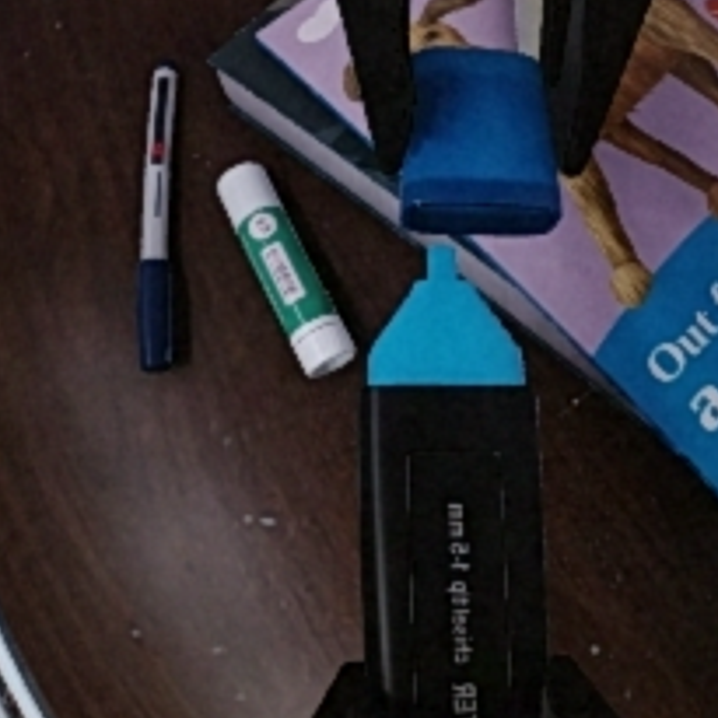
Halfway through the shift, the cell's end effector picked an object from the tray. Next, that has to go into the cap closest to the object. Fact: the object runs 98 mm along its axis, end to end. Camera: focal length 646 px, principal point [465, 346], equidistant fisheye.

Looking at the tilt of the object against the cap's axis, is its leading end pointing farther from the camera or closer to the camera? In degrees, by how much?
5° farther

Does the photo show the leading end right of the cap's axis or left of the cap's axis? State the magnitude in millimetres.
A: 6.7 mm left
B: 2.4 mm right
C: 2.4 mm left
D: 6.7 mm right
A

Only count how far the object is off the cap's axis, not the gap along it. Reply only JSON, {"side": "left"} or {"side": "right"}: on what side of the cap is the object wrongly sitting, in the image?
{"side": "left"}

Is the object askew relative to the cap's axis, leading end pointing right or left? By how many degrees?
0°

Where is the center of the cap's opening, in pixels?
[481, 220]

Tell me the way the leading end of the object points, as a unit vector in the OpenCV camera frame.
[-0.04, -0.95, 0.30]

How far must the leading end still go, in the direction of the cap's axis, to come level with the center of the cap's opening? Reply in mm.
4.0 mm

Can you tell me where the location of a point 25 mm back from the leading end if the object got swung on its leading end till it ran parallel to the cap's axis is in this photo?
[445, 395]

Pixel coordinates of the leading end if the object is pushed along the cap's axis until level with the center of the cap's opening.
[441, 222]
